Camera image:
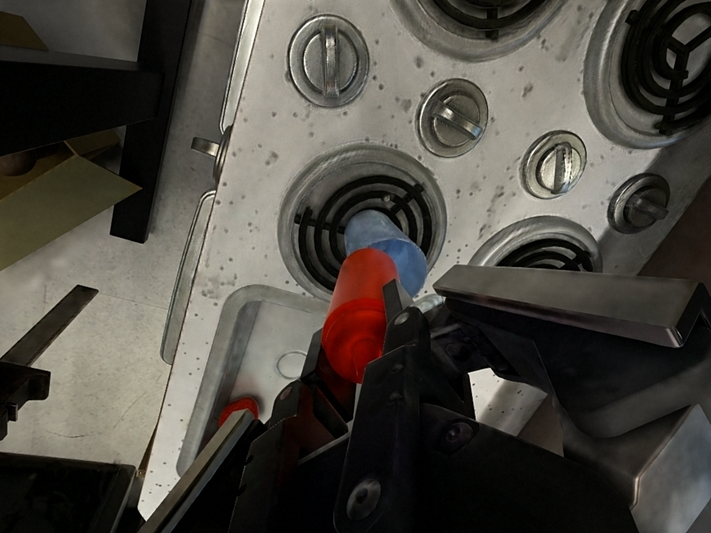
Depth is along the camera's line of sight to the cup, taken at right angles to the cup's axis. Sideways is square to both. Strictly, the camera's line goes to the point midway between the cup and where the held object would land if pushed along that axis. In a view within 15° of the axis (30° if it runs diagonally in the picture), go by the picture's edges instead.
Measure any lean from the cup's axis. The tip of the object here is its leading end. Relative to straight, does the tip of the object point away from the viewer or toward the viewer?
away
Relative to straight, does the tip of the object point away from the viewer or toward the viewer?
away
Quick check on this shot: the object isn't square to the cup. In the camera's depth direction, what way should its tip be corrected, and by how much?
Toward the camera, 14°
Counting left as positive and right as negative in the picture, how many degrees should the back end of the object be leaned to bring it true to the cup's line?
-6°
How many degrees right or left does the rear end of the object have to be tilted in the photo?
6° right.
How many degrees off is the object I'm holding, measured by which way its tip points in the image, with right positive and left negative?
6°
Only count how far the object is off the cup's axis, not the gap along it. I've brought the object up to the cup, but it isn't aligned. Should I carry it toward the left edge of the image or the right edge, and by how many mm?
The right edge, 11.0 mm
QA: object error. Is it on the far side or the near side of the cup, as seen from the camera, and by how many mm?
Near side, 8.6 mm
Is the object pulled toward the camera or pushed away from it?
pulled
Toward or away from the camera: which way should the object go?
Away from the camera
